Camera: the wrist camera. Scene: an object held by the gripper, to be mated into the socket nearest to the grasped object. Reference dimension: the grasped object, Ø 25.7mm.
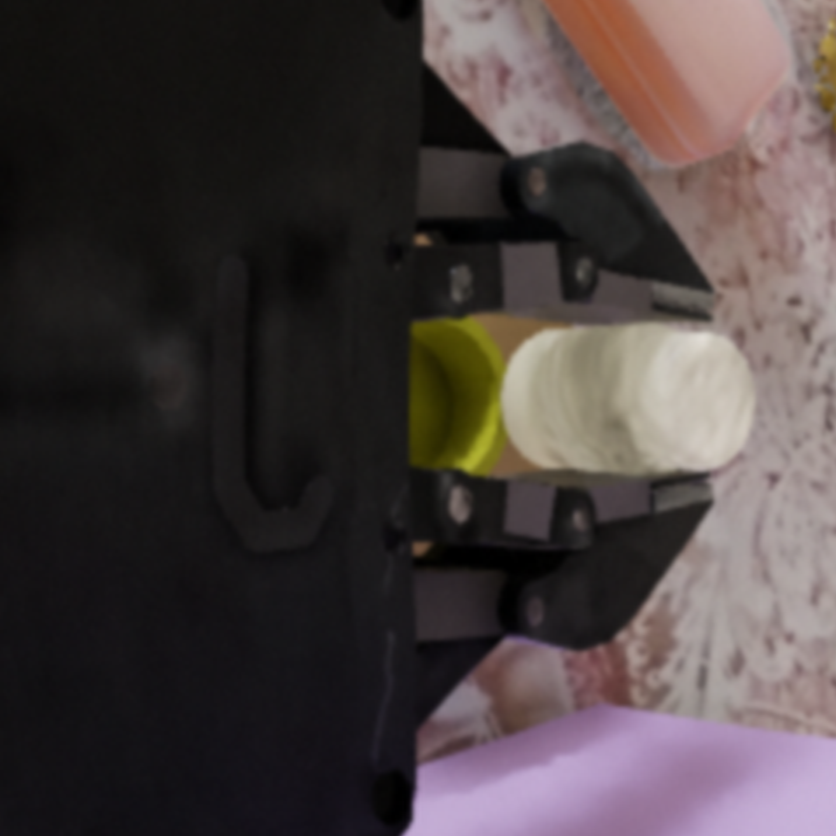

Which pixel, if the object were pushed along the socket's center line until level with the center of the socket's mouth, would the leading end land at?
(515, 403)
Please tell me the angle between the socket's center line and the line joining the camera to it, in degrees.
30°
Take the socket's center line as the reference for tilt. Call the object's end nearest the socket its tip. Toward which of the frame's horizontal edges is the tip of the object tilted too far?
Toward the top edge
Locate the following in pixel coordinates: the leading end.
(553, 399)
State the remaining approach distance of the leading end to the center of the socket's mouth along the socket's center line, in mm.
13 mm
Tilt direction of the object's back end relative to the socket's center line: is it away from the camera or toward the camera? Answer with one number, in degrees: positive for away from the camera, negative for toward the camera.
-1
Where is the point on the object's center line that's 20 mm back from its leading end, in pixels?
(618, 400)
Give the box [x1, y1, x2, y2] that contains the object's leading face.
[497, 330, 604, 468]
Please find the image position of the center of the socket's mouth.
(436, 401)
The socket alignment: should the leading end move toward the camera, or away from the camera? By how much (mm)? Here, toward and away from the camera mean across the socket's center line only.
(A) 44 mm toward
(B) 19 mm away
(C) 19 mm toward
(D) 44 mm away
C
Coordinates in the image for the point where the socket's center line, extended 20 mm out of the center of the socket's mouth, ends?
(491, 394)
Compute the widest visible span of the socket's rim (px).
161 px
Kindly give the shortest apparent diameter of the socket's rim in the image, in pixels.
130 px
